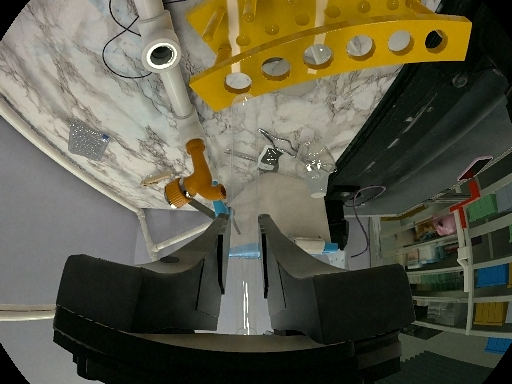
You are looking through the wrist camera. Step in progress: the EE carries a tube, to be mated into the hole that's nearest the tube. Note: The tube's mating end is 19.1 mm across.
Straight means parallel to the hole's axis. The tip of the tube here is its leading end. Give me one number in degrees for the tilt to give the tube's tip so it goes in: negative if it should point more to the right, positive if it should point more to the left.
-3°
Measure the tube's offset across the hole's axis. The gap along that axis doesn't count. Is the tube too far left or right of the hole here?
right
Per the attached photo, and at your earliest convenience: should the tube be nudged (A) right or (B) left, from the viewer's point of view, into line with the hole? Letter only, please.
B
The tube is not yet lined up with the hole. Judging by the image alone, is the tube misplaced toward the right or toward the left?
Toward the right
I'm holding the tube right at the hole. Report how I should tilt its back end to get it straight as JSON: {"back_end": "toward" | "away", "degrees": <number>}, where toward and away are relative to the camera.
{"back_end": "toward", "degrees": 25}
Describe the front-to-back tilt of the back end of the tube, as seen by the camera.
Leaning away from the camera
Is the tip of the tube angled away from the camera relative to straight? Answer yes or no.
no
